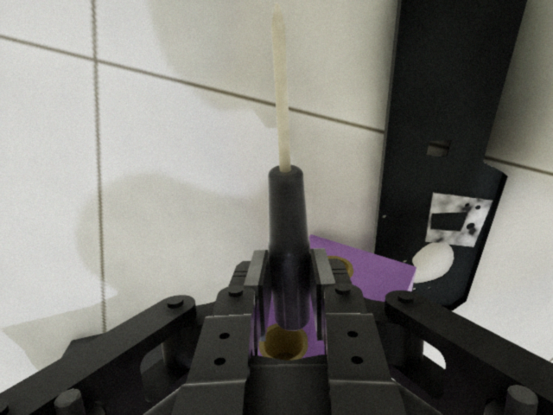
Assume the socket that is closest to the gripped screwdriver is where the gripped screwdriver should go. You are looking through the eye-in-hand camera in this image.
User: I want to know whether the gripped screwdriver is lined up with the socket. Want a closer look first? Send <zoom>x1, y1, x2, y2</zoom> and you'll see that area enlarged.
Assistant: <zoom>200, 190, 410, 400</zoom>
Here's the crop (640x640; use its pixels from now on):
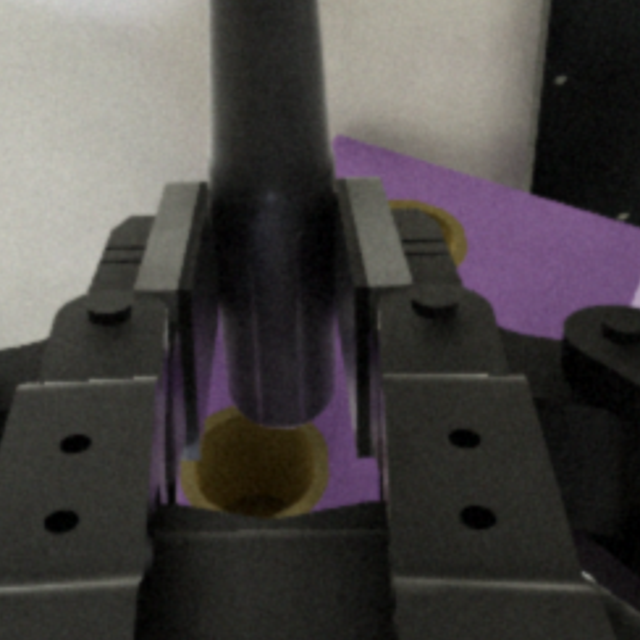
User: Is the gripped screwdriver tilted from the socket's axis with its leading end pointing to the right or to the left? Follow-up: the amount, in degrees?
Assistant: 0°
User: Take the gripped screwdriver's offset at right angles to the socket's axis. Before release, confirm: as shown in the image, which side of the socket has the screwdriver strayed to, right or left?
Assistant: Right
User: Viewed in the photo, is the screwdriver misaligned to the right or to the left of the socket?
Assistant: Right
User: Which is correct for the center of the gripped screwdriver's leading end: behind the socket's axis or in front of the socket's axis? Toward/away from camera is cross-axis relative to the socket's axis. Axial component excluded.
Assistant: behind
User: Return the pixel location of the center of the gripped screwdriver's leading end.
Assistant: [282, 394]
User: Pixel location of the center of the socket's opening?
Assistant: [254, 463]
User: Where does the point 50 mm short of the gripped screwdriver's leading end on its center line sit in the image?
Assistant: [270, 147]
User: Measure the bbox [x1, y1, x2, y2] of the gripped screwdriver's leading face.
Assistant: [232, 355, 331, 434]
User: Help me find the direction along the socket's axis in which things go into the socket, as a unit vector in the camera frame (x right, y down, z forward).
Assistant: [0.05, 0.85, 0.53]
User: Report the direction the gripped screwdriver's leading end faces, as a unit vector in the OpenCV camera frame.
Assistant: [0.06, 0.85, 0.53]
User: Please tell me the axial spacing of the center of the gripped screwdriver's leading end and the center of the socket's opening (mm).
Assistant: 13.8 mm
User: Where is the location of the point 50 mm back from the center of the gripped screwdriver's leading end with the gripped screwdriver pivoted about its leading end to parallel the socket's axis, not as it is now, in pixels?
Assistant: [272, 149]
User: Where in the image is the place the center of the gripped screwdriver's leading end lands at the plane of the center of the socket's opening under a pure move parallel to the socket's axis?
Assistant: [284, 448]
